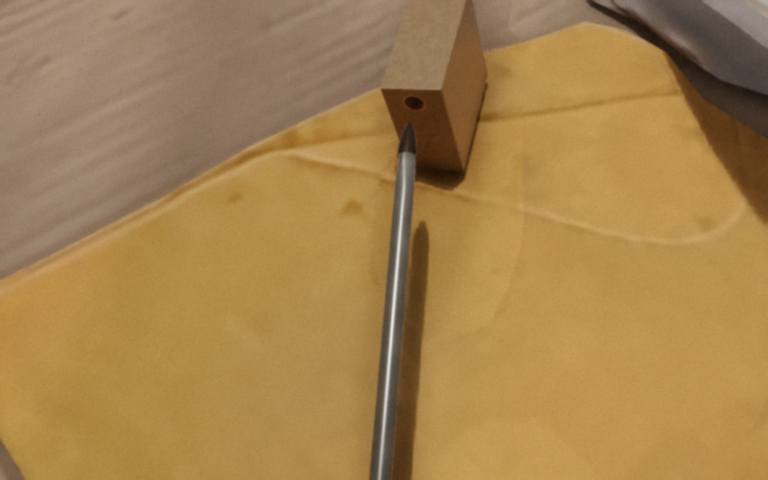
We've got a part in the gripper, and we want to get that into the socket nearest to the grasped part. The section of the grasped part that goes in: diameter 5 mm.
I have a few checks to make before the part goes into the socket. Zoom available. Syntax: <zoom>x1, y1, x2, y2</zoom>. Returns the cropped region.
<zoom>280, 20, 480, 220</zoom>
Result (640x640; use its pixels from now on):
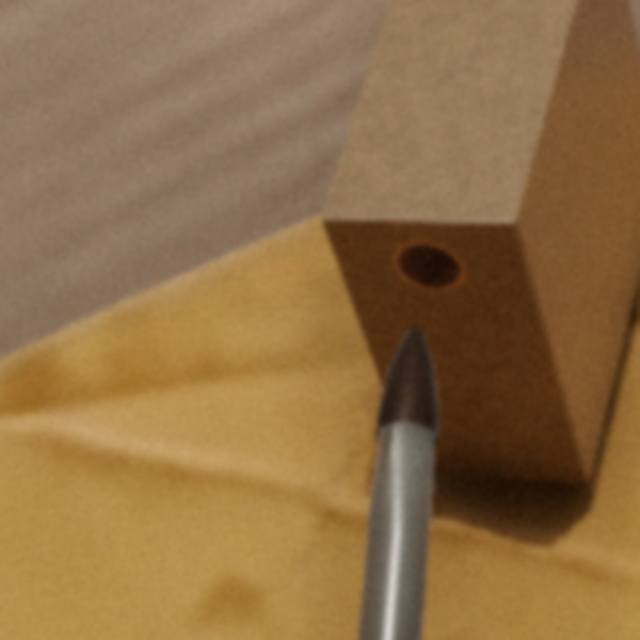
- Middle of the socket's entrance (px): (429, 266)
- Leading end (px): (415, 331)
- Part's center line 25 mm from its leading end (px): (392, 603)
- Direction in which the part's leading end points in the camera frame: [0.08, -0.91, 0.40]
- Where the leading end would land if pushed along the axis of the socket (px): (448, 218)

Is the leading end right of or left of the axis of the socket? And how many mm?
Right, 0.4 mm

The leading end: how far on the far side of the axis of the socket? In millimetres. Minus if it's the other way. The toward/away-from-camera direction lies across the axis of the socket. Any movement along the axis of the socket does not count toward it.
-7.0

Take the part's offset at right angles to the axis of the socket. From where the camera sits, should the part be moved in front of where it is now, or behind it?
behind

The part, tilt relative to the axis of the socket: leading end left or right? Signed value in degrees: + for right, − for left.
-10.0

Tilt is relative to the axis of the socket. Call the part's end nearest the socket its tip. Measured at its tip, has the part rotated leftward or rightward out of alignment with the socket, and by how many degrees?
Leftward, 10.0°

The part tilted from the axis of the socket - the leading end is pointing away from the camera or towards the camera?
Towards

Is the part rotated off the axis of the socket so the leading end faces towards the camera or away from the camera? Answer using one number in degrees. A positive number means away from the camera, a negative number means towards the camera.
-3.9
